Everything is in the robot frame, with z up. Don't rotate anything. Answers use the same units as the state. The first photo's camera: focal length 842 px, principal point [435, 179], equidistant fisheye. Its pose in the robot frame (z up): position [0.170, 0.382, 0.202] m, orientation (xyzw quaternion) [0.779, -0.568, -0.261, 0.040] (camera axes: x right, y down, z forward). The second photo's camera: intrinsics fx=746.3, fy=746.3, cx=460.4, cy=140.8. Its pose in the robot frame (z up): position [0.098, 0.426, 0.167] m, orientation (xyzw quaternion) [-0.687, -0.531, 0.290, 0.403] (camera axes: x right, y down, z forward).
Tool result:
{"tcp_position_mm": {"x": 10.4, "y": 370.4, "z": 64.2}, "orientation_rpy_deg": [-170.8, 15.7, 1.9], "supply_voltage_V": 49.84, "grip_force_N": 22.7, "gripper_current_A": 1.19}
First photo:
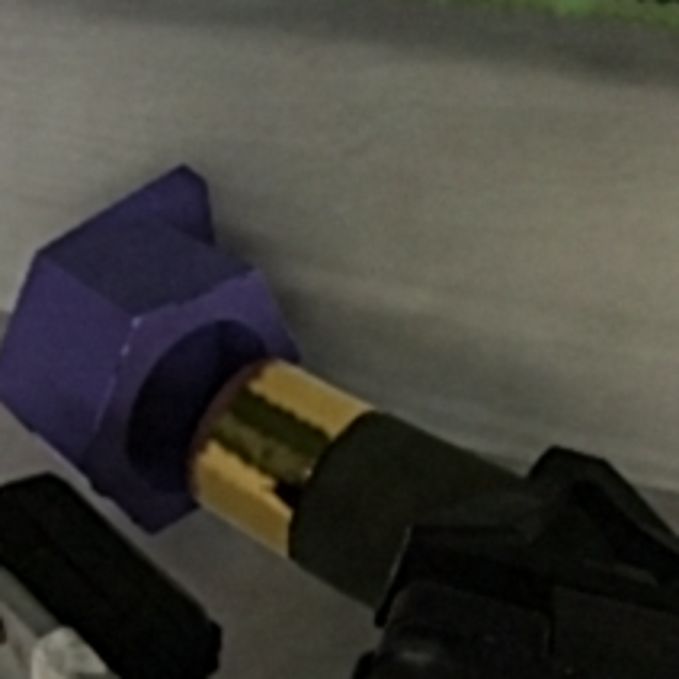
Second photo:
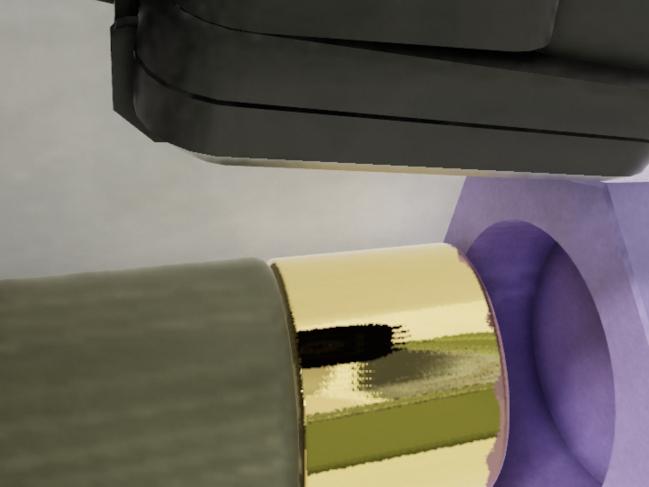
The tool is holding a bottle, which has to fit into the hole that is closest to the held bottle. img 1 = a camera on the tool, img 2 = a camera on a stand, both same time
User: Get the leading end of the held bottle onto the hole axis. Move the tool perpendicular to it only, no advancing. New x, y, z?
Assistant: {"x": 20.8, "y": 374.2, "z": 72.7}
